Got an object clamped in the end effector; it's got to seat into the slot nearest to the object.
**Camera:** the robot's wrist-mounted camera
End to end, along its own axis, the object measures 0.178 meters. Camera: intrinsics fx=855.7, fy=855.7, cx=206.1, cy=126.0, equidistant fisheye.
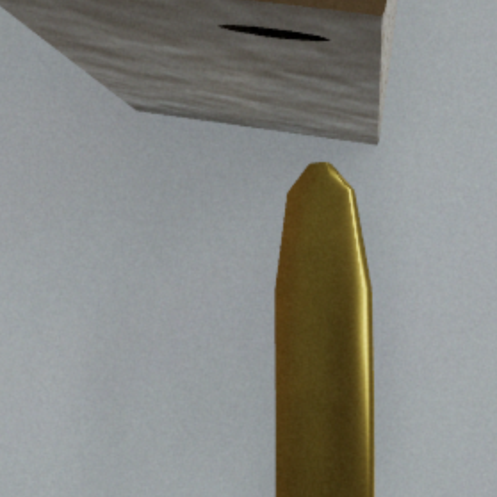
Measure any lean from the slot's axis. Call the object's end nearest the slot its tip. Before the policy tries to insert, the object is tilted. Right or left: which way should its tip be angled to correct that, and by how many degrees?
Right, 11 degrees
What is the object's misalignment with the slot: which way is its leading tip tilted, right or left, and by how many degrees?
Left, 11 degrees
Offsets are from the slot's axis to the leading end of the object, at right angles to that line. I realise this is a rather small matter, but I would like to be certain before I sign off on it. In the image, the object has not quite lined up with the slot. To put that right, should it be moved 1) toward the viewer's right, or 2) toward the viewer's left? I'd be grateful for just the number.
2
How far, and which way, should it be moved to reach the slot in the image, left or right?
4.5 mm left
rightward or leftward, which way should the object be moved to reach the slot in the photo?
leftward
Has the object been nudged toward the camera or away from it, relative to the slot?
Away from it
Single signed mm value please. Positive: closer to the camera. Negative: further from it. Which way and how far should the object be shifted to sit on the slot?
5.7
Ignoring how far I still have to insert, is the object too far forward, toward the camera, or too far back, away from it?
It's too far back.
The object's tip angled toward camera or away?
away
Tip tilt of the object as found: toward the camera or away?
As found, the tip is tilted 2° away from the camera.
